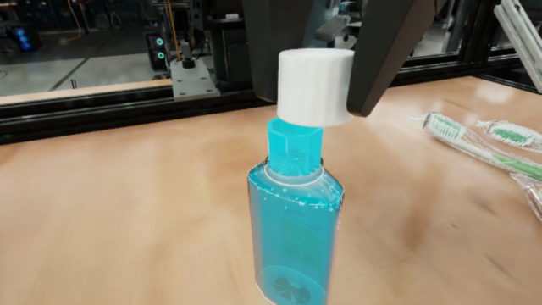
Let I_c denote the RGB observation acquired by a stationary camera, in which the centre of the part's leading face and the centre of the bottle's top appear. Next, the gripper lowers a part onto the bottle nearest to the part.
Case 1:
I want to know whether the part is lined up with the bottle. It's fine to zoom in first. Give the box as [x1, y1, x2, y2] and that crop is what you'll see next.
[250, 0, 420, 170]
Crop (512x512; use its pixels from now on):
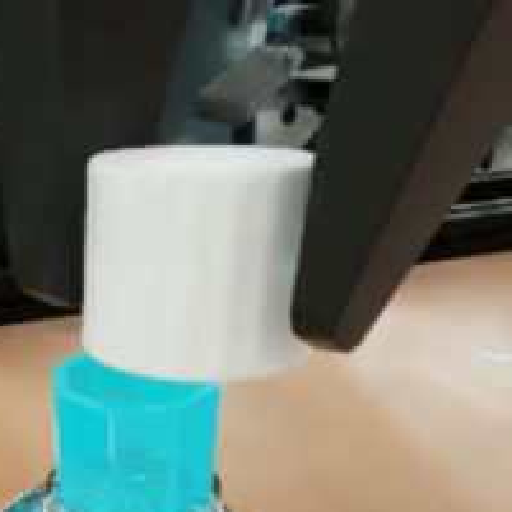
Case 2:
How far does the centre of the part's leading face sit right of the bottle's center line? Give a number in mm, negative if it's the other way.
6.2
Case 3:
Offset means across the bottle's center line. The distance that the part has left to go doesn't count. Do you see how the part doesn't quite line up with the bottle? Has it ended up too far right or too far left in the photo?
It's ended up too far right.
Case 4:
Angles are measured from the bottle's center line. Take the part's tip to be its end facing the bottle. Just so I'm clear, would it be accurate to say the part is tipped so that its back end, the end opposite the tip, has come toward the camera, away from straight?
No
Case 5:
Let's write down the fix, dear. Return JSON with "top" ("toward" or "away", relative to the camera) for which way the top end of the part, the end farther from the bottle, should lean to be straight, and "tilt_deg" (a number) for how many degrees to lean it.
{"top": "toward", "tilt_deg": 5}
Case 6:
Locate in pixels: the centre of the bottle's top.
(133, 376)
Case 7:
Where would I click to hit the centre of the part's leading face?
(194, 344)
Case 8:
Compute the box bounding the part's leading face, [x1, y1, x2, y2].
[82, 313, 311, 383]
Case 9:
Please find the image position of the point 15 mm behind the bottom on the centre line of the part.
(202, 192)
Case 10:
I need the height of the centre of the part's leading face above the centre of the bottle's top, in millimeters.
3.7 mm
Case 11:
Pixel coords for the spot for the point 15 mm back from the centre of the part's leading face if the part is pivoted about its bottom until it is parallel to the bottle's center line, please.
(203, 194)
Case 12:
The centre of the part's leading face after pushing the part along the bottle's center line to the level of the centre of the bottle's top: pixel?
(192, 377)
